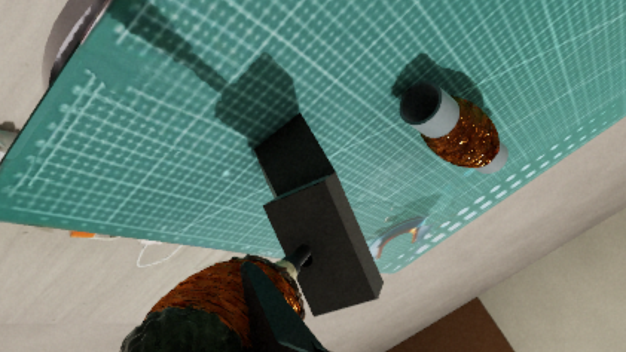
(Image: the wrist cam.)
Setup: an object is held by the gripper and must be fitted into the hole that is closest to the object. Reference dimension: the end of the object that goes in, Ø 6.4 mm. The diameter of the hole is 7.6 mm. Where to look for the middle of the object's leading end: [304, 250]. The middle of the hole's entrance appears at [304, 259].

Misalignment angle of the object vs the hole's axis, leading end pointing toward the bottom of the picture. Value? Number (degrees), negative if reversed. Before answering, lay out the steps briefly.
Leading end at [304, 250]
50 mm back along its center line: [268, 289]
If it were straight, that would be at [263, 296]
The difference has a component of 7.2 px toward the top of the picture
At about 2.57 px/mm, that's 7.2 / 2.57 = 2.8 mm
Its rear end leans asin(2.8 / 50) = 3° that way, so its leading end points toward the bottom of the picture
=> 3
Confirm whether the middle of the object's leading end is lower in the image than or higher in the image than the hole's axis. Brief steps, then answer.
Leading end at [304, 250], hole at [304, 259]
Gap along the axis ≈ 1.7 mm
Pushed straight in, it lands at [305, 249]
Its miss has a component of 10.3 px toward the top of the picture
Scale that way ≈ 2.03 px/mm
Offset = 10.3 / 2.03 = 5.1 mm
=> higher
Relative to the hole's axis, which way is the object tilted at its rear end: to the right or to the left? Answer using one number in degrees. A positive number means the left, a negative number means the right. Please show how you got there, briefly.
Leading end at [304, 250]
50 mm back along its center line: [268, 289]
If it were straight, that would be at [263, 296]
The difference has a component of 4.8 px to the right
At about 2.65 px/mm, that's 4.8 / 2.65 = 1.8 mm
Its rear end leans asin(1.8 / 50) = 2° that way, so its leading end points to the left
=> -2
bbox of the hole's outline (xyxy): [297, 251, 312, 266]
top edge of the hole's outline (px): [304, 251]
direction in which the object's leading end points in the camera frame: [0.29, -0.23, 0.93]
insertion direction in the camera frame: [0.32, -0.28, 0.91]
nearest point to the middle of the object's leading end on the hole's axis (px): [303, 260]
